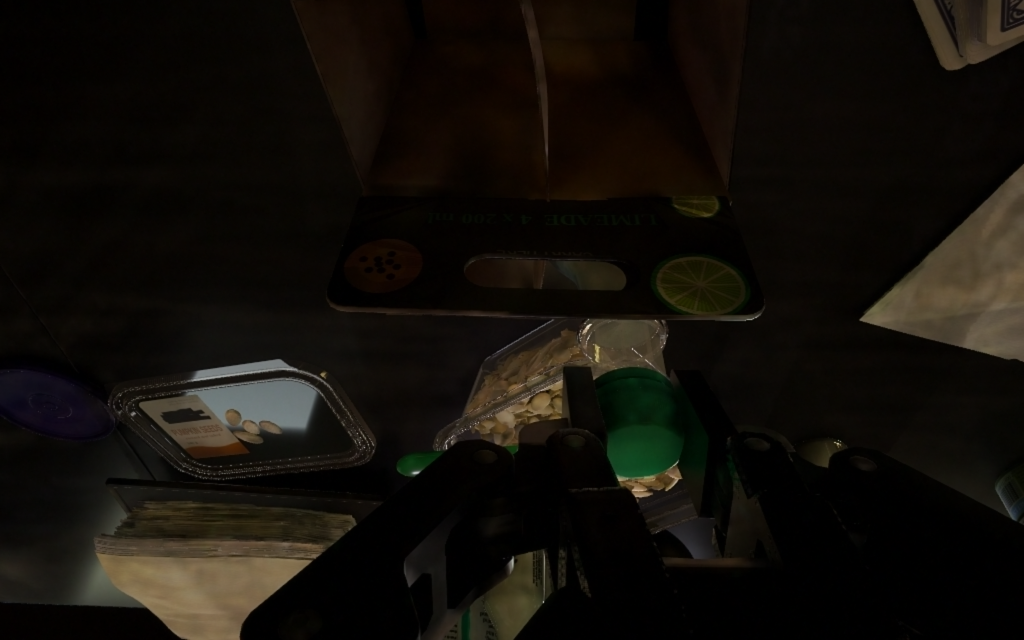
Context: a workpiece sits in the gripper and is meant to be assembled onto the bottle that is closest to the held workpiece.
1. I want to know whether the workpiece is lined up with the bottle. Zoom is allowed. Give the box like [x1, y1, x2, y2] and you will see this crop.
[540, 320, 710, 490]
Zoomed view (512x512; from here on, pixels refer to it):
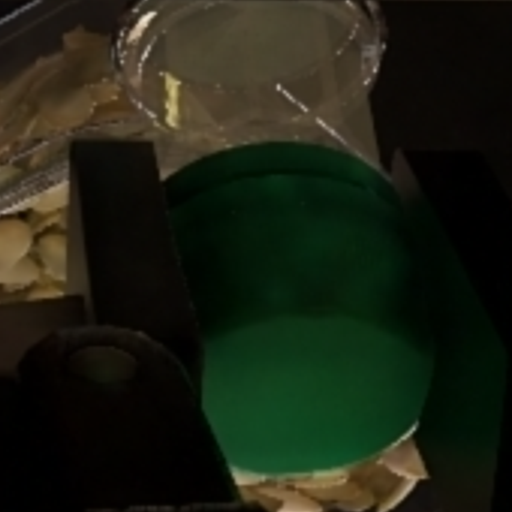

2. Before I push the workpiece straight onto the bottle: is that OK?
No. Swing the workpiece's rear end 3° to the far side, pivoting on its leading end. Shift the workpiece 1.9 mm to the near side. Then push it straight on.
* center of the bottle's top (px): [264, 182]
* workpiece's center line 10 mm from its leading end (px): [280, 321]
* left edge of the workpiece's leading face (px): [130, 250]
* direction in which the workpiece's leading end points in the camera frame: [0.02, -0.67, 0.74]
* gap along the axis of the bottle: 4.5 mm
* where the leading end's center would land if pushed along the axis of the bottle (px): [261, 195]
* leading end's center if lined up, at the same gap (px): [269, 221]
